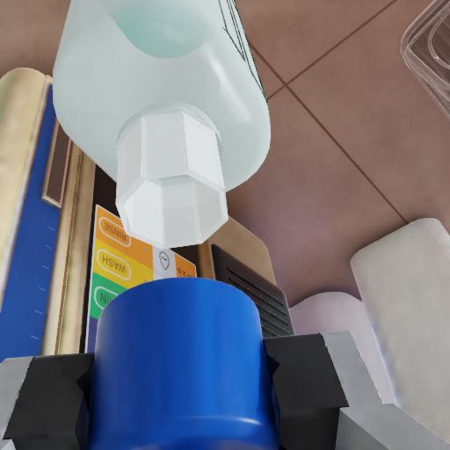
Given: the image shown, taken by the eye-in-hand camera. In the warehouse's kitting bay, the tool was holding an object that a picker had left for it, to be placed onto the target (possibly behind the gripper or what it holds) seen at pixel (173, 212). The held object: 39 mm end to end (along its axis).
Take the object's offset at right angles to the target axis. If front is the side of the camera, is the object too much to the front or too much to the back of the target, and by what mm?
Too much to the back, 5.5 mm.
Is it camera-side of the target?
No.
